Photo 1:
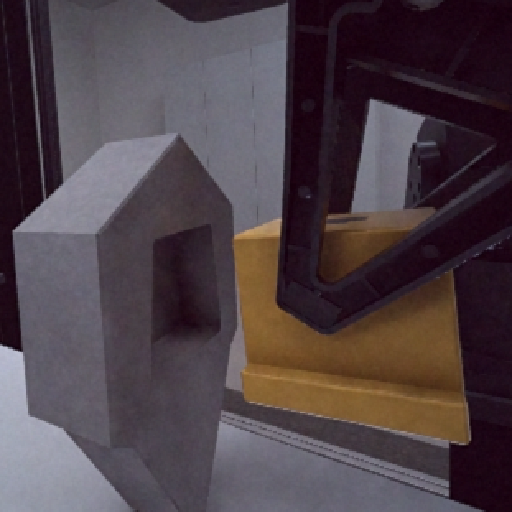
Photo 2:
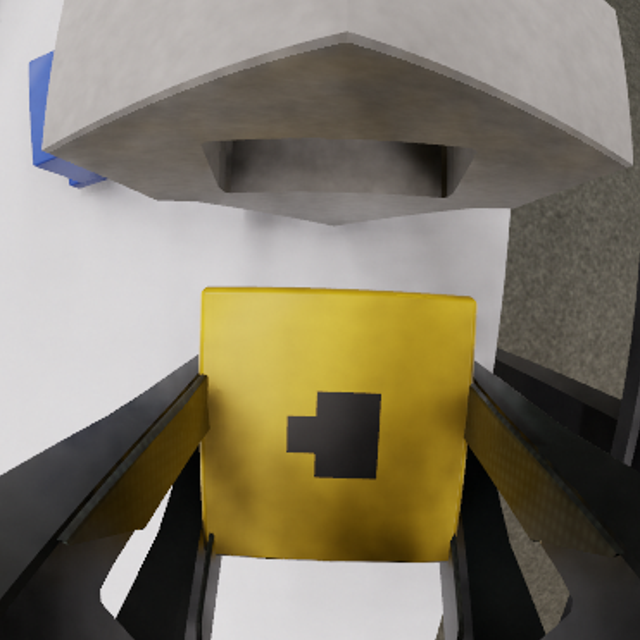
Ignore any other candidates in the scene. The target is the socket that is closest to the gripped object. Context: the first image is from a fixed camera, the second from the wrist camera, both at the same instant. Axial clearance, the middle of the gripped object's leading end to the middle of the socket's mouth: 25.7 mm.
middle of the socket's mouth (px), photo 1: (189, 294)
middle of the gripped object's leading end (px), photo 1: (263, 295)
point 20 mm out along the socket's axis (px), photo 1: (245, 300)
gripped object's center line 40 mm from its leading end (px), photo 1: (420, 300)
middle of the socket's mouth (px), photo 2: (337, 171)
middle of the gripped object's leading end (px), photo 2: (337, 295)
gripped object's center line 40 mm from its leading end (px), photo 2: (330, 489)
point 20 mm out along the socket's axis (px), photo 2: (335, 267)
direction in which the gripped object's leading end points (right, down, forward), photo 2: [0.03, -0.99, -0.16]
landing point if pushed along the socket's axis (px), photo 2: (339, 168)
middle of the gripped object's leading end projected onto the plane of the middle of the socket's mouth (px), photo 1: (189, 287)
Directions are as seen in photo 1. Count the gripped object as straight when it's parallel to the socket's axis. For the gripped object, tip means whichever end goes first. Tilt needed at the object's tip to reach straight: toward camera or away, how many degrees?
Toward, 2°
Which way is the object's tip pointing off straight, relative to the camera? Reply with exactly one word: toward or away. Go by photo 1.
away
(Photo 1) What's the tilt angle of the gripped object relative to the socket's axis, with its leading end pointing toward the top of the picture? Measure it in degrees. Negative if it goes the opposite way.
-4
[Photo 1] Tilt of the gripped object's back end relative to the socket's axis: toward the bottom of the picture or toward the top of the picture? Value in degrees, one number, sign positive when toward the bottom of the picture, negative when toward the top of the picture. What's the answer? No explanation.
-4
